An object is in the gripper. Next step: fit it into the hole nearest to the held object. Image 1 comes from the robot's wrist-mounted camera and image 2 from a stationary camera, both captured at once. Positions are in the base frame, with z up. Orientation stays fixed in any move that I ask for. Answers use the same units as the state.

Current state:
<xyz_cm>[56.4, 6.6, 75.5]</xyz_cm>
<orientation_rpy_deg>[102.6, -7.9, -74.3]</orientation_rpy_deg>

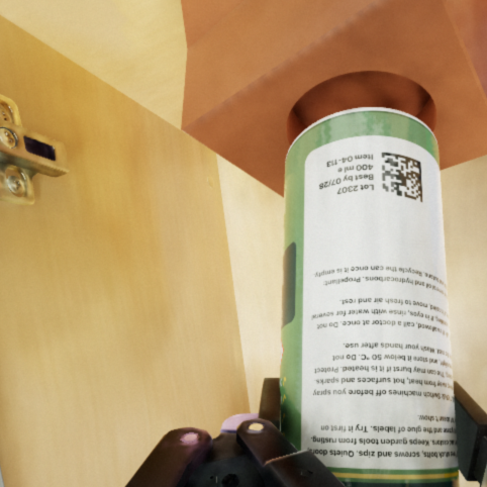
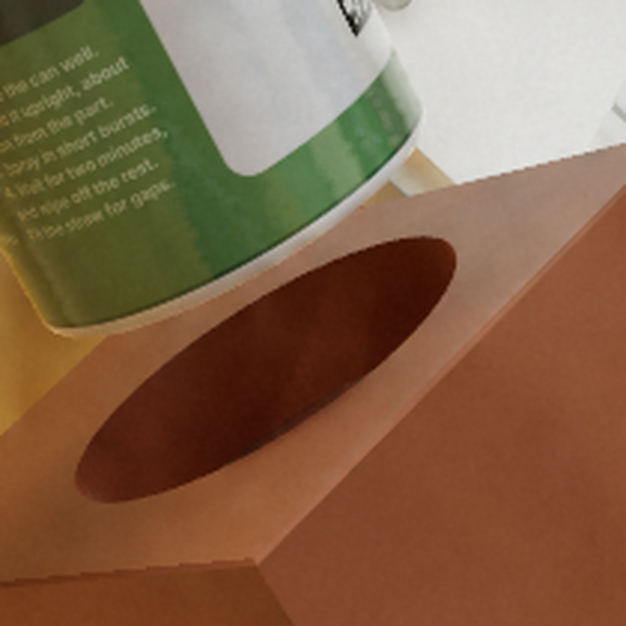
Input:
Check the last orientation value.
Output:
[102.6, -7.9, -74.3]

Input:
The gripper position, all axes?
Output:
[56.4, 6.6, 75.5]

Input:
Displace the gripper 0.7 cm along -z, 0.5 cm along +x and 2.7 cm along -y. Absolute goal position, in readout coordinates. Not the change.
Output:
[56.9, 3.9, 74.8]
